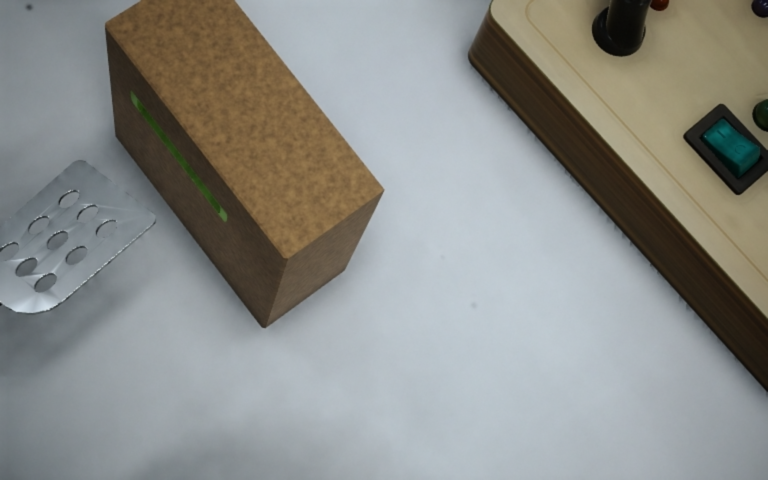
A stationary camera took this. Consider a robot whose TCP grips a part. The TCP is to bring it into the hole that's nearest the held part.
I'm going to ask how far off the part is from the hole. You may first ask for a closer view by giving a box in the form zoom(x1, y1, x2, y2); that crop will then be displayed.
zoom(0, 10, 300, 310)
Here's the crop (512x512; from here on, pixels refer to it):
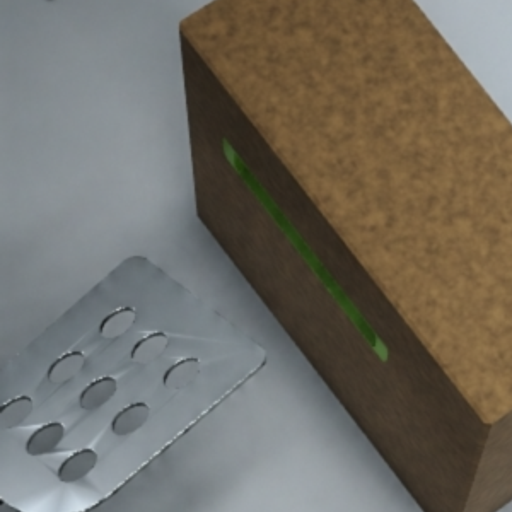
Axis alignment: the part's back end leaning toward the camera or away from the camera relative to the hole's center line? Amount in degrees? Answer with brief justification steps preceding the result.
If it were straight, the part would be seen about 81° from end-on
It's seen about 74° from end-on
Its back end leans 81 - 74 = 7° toward the camera, so its leading end points away from the camera
Answer: toward, 7°
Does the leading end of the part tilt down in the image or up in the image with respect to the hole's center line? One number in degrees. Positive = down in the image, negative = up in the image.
-6
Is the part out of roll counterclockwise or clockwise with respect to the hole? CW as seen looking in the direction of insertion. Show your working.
Across its leading end, its midline runs from (139, 252) to (271, 355)
Matched to the hole, that would run from (135, 234) to (273, 371)
So it's rolled about 21° counterclockwise
Answer: counterclockwise
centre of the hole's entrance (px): (304, 250)
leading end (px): (204, 302)
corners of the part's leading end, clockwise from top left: (138, 250), (271, 353), (272, 356), (140, 254)
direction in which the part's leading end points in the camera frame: [0.66, -0.64, 0.39]
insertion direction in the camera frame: [0.77, -0.56, 0.29]
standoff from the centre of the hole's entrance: 15.0 mm
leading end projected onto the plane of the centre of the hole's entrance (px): (297, 241)
